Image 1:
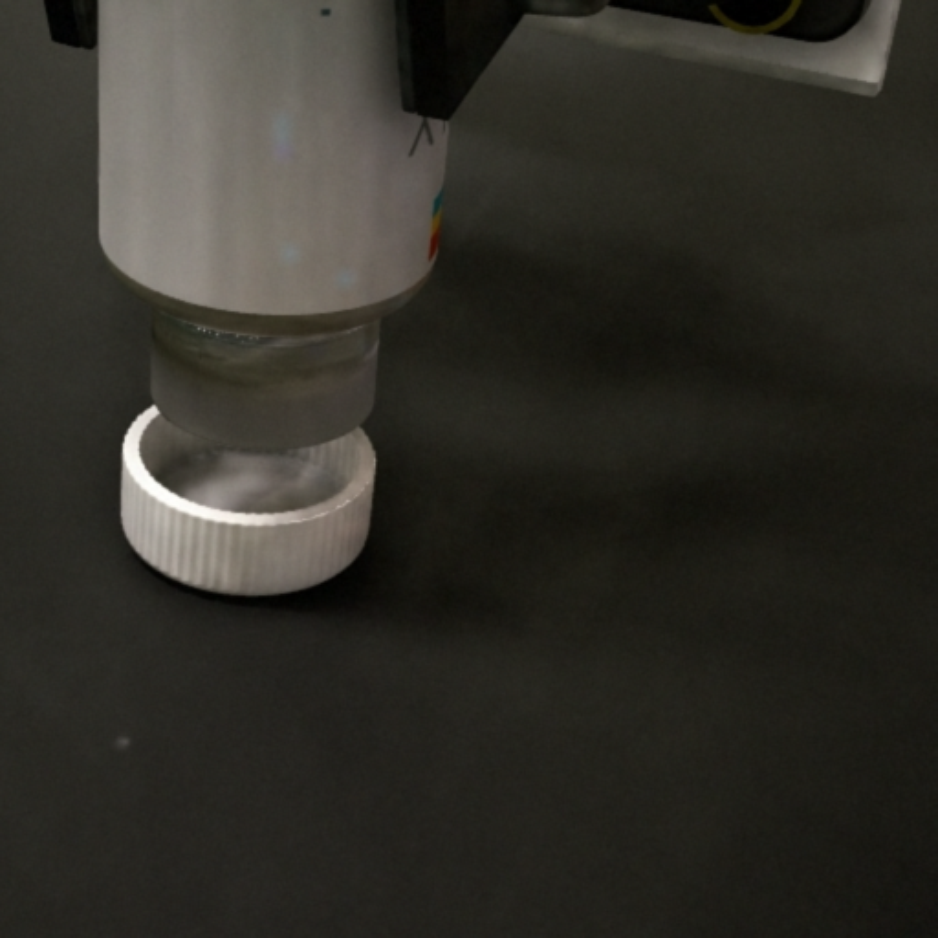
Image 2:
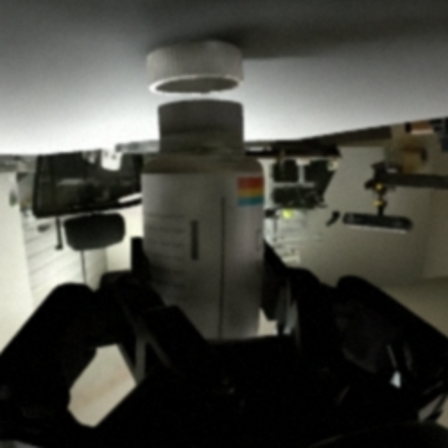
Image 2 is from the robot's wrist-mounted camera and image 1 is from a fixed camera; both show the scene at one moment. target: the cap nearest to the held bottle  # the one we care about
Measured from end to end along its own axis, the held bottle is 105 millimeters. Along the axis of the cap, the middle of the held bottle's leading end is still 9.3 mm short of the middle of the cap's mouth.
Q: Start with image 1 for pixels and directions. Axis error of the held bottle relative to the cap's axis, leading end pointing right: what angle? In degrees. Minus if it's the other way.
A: 1
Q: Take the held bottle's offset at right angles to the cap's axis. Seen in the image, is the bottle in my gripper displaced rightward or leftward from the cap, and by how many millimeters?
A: Rightward, 1.4 mm
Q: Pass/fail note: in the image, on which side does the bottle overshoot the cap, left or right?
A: Right
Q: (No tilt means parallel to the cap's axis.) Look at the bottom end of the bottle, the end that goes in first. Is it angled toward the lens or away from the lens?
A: toward
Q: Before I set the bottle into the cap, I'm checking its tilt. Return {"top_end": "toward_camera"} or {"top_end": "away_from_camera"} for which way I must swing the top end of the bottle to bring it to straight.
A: {"top_end": "toward_camera"}
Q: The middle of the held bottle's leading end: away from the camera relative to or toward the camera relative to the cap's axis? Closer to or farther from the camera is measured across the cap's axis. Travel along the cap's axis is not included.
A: away
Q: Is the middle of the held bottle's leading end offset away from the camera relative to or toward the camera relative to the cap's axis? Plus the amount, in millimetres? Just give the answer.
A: 2.7 mm away
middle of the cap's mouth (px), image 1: (250, 450)
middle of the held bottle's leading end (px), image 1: (263, 391)
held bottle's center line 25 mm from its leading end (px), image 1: (269, 247)
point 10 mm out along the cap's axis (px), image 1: (253, 396)
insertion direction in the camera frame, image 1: [-0.12, 0.83, 0.55]
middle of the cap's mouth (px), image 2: (196, 86)
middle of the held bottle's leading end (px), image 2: (200, 106)
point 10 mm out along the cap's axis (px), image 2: (198, 109)
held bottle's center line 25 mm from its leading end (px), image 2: (202, 167)
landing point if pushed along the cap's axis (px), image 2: (198, 84)
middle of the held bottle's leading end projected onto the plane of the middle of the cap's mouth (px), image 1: (259, 441)
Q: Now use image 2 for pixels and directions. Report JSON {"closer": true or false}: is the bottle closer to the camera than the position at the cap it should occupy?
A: {"closer": true}
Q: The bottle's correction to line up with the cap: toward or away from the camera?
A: Away
